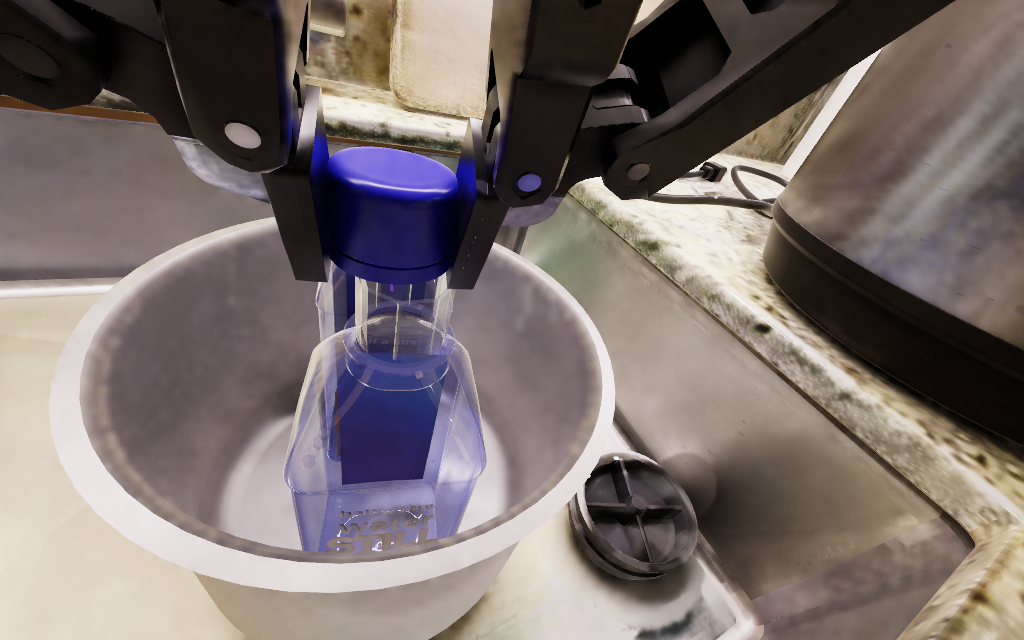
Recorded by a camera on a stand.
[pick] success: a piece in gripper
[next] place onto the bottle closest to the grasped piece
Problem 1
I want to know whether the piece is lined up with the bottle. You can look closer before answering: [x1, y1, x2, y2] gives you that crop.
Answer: [260, 110, 470, 320]
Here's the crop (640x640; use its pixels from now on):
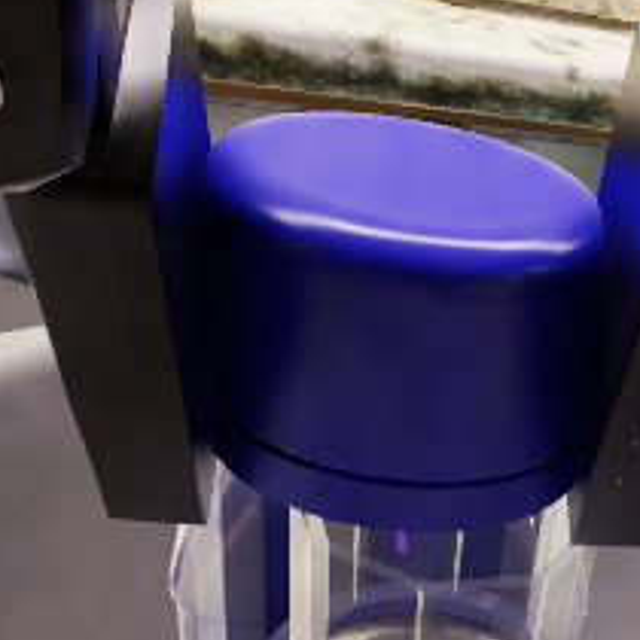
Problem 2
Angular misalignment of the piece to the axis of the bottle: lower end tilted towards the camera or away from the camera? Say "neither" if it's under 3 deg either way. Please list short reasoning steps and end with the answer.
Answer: If it were straight, the piece would be seen about 59° from end-on
It's seen about 60° from end-on
Its tail end leans 60 - 59 = 1° away from the camera, so its lower end points towards the camera
=> neither
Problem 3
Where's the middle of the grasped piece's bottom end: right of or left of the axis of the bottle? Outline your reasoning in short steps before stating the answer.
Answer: Lower end at (403, 429), bottle at (449, 502)
Gap along the axis ≈ 3.5 mm
Pushed straight on, it lands at (401, 463)
Its miss has a component of 51.1 px left
Scale that way ≈ 11.87 px/mm
Offset = 51.1 / 11.87 = 4.3 mm
=> Left
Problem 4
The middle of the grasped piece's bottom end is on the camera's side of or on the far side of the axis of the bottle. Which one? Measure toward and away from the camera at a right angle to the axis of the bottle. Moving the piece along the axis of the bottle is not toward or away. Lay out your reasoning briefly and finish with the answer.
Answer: Lower end at (403, 429), bottle at (449, 502)
Gap along the axis ≈ 3.5 mm
Pushed straight on, it lands at (401, 463)
Its miss has a component of 32.9 px away from the camera
Scale that way ≈ 6.21 px/mm
Offset = 32.9 / 6.21 = 5.3 mm
=> Far side
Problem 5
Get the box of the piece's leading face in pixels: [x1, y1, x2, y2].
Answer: [205, 345, 584, 532]
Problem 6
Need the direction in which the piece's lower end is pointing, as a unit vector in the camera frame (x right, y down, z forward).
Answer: [-0.23, 0.77, 0.59]
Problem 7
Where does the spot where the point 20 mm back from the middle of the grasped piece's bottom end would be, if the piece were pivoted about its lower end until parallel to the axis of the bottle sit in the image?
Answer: (419, 204)
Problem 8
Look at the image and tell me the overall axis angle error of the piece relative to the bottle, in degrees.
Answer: 1 deg
